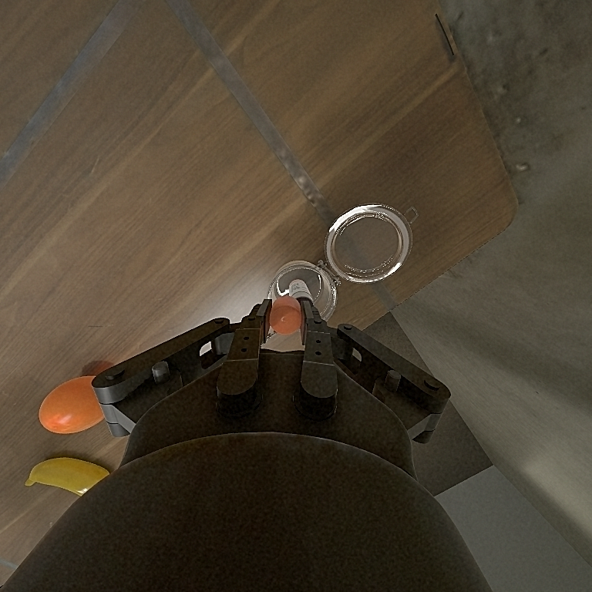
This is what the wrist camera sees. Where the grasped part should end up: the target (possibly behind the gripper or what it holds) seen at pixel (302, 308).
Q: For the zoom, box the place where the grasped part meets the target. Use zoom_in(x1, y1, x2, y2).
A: zoom_in(230, 250, 330, 350)
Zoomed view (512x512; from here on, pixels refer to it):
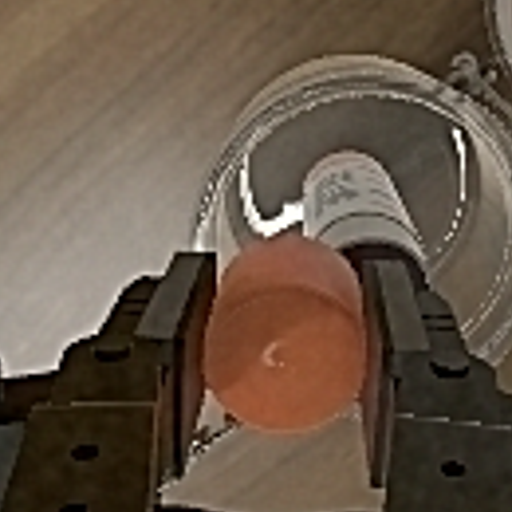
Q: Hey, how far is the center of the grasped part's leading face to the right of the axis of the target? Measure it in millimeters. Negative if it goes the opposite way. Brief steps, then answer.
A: Leading end at [289, 303], target at [371, 299]
Gap along the axis ≈ 5.3 mm
Pushed straight on, it lands at [289, 294]
Its miss has a component of 81.1 px to the left
Scale that way ≈ 5.2 px/mm
Offset = 81.1 / 5.2 = 15.6 mm
Answer: -15.6
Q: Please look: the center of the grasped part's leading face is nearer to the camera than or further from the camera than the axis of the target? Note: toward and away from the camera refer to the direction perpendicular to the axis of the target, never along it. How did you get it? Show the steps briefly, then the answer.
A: Leading end at [289, 303], target at [371, 299]
Gap along the axis ≈ 5.3 mm
Pushed straight on, it lands at [289, 294]
Its miss has a component of 13.3 px nearer to the camera
Scale that way ≈ 4.94 px/mm
Offset = 13.3 / 4.94 = 2.7 mm
Answer: nearer
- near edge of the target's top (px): [366, 236]
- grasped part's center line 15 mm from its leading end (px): [286, 337]
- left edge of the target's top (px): [306, 305]
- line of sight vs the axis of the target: 19°
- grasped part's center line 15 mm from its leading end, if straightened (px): [288, 331]
